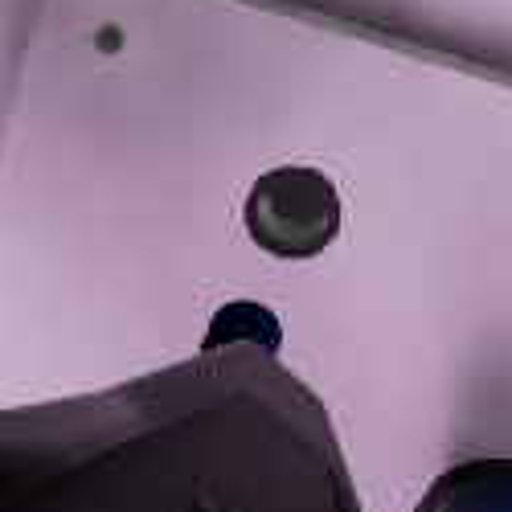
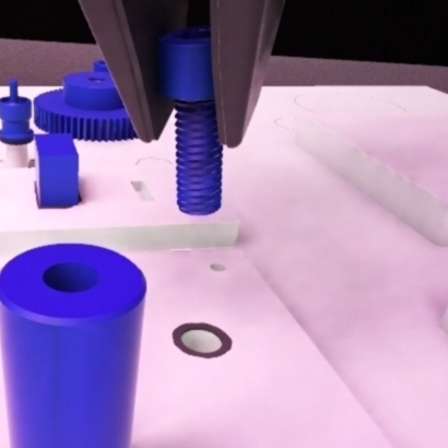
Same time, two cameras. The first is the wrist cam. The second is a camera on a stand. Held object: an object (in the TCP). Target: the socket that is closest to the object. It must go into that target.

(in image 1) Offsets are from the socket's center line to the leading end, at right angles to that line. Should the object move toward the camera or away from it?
toward
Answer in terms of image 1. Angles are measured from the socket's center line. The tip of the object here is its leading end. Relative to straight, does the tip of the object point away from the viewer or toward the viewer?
toward
